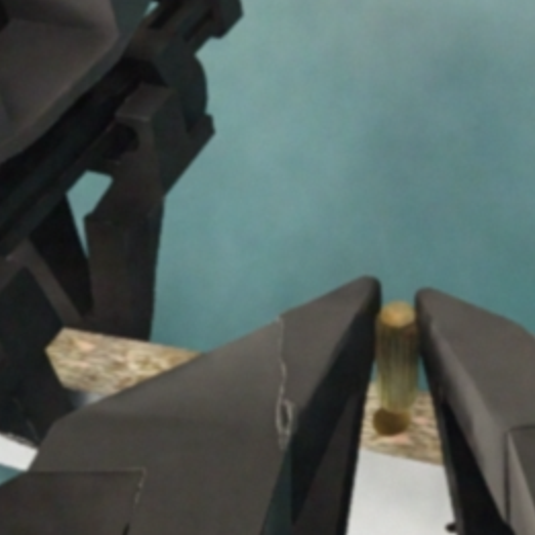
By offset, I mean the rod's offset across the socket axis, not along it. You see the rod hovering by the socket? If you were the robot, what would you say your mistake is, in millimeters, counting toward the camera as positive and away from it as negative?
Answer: +2.6 mm
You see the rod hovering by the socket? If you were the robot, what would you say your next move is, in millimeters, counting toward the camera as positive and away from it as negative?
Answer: -2.6 mm
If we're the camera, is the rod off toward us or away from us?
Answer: toward us
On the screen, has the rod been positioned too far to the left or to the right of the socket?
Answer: It has been positioned too far to the right.
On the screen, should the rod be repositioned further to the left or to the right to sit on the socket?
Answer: It should be repositioned further to the left.
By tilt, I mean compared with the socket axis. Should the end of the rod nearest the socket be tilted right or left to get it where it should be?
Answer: right
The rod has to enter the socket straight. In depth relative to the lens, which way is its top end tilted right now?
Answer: Toward the lens
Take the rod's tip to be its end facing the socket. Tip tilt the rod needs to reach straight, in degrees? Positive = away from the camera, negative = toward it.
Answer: -6°
